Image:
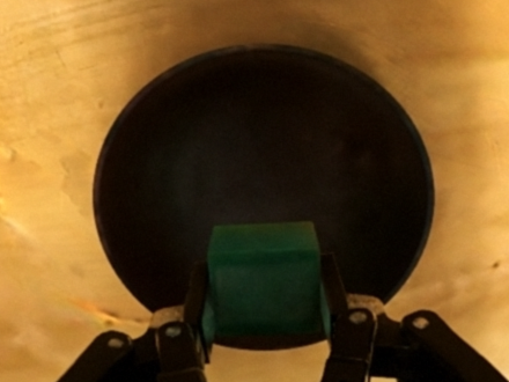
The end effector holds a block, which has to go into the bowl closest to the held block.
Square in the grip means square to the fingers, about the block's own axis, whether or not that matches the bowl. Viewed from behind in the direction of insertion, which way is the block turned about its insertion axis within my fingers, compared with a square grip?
Clockwise
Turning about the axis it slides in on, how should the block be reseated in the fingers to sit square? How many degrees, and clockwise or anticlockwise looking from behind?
1.9 degrees anticlockwise
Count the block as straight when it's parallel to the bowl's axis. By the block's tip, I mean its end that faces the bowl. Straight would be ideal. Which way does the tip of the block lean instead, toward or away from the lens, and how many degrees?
Away from the lens, 6.4°
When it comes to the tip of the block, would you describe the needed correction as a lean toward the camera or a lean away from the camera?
Toward
